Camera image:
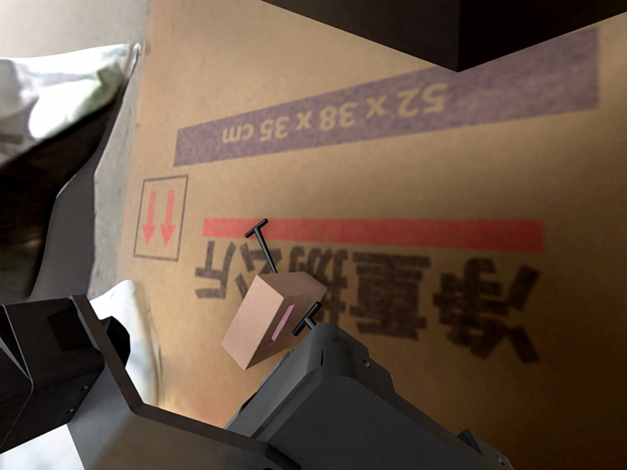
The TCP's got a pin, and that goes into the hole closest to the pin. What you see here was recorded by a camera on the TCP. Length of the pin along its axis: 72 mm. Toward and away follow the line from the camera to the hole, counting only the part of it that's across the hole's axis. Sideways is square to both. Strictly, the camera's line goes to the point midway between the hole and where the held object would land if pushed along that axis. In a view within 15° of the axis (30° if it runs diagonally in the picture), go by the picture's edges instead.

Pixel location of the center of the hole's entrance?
[281, 324]
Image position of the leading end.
[304, 316]
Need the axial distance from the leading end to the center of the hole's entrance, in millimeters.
7.9 mm
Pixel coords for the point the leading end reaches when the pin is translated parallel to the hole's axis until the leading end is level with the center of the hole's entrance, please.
[296, 308]
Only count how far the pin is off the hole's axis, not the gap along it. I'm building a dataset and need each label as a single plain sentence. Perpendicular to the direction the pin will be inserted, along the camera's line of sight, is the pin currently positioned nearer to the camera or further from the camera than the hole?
It is positioned further from the camera.
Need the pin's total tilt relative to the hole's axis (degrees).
10.3°
